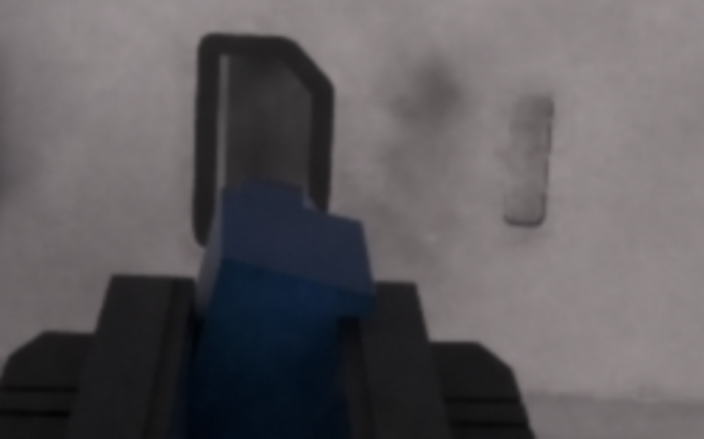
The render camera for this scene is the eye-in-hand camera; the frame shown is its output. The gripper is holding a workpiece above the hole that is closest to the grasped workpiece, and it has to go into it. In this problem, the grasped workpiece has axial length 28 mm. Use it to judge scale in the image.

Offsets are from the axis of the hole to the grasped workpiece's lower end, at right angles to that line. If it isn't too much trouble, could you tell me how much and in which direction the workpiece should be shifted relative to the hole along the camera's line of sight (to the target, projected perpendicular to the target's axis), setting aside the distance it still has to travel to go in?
3 mm toward the camera

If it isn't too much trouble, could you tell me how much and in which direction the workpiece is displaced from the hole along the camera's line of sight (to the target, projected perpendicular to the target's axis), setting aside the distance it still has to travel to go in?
3 mm away from the camera

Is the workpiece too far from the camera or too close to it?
Too far from the camera, by 3 mm.

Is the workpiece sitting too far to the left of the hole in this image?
No

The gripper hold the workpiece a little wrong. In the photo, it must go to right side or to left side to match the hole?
Left side

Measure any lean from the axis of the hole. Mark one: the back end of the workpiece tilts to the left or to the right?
right

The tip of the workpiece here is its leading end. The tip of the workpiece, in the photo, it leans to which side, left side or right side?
left

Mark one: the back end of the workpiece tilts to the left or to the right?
right
